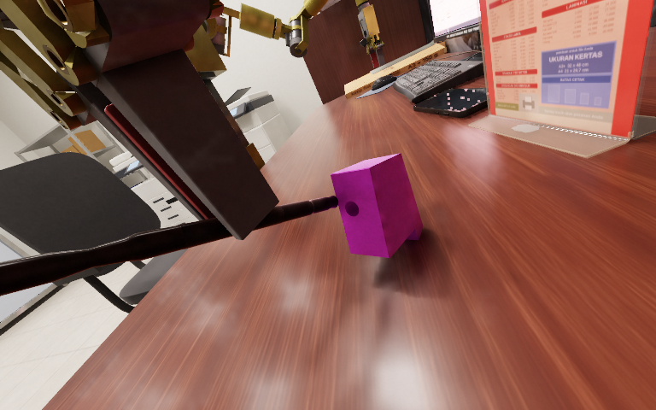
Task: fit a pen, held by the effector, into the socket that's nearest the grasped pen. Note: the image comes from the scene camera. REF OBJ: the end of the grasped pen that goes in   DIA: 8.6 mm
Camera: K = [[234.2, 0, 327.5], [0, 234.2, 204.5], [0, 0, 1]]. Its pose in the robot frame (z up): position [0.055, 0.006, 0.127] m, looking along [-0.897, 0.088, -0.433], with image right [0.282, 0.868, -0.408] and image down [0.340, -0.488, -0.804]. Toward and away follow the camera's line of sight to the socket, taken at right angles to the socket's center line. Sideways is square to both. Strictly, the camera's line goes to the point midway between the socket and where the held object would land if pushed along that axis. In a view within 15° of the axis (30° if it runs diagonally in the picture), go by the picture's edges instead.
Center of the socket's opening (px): (351, 208)
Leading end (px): (334, 201)
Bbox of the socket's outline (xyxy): [345, 201, 358, 216]
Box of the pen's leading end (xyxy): [329, 195, 339, 207]
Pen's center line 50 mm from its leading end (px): (269, 216)
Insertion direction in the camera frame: [0.61, -0.34, 0.71]
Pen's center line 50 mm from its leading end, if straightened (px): (273, 235)
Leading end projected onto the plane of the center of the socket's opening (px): (337, 199)
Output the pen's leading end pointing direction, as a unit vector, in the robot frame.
[-0.55, 0.70, -0.46]
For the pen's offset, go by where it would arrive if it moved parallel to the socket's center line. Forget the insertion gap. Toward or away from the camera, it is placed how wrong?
Too far away from the camera
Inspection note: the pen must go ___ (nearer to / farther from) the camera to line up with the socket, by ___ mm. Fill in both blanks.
Nearer to, 6.5 mm
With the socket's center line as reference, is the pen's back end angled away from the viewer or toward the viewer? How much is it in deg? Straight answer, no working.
Toward, 5°
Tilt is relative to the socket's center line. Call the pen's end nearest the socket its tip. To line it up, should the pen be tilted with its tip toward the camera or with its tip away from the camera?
Tilt it 5° with its tip toward the camera.
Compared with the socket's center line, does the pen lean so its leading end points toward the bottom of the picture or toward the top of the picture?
Down
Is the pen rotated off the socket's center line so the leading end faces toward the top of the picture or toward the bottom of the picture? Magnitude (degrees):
Down, 10°
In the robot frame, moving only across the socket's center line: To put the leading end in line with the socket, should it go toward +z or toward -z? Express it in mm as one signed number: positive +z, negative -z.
-6.1
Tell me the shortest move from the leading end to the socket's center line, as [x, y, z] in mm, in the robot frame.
[8.9, 4.5, -6.1]
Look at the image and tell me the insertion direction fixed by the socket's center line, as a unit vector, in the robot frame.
[-0.58, 0.76, -0.29]
